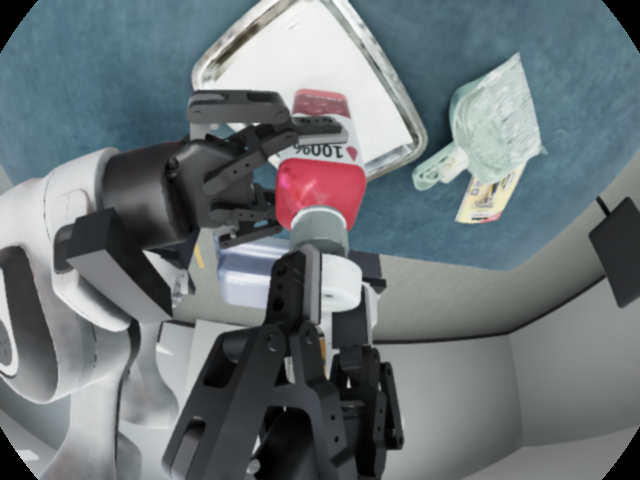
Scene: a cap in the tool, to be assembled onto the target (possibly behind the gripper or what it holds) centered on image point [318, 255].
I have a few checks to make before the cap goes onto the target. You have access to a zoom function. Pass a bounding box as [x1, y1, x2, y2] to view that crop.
[250, 190, 390, 330]
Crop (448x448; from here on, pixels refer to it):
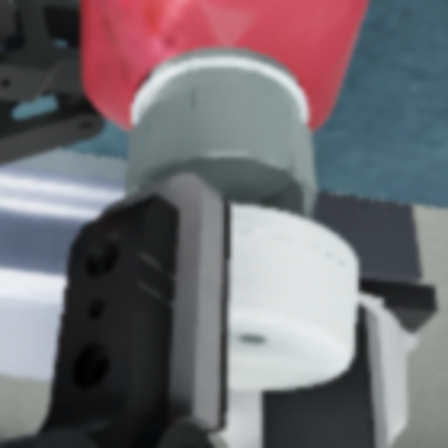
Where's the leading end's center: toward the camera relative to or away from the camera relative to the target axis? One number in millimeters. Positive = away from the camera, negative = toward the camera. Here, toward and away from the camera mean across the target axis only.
-2.4
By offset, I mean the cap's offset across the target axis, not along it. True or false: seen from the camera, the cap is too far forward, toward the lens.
True
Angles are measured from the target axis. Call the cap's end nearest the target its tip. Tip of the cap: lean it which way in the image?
Left
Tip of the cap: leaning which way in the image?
Right
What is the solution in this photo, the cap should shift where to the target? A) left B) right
A
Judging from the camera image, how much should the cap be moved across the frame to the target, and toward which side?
3.3 mm toward the left
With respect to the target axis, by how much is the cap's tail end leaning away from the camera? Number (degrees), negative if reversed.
4
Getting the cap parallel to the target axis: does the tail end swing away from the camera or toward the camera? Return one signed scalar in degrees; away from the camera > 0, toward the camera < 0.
-4
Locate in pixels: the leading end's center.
(239, 259)
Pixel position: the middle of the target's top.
(220, 208)
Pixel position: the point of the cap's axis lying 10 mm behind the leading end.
(232, 313)
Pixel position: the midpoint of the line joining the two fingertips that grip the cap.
(247, 291)
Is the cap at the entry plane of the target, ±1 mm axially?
No
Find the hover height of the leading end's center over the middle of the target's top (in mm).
12.1
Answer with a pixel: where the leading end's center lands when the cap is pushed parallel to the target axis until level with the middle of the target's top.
(238, 200)
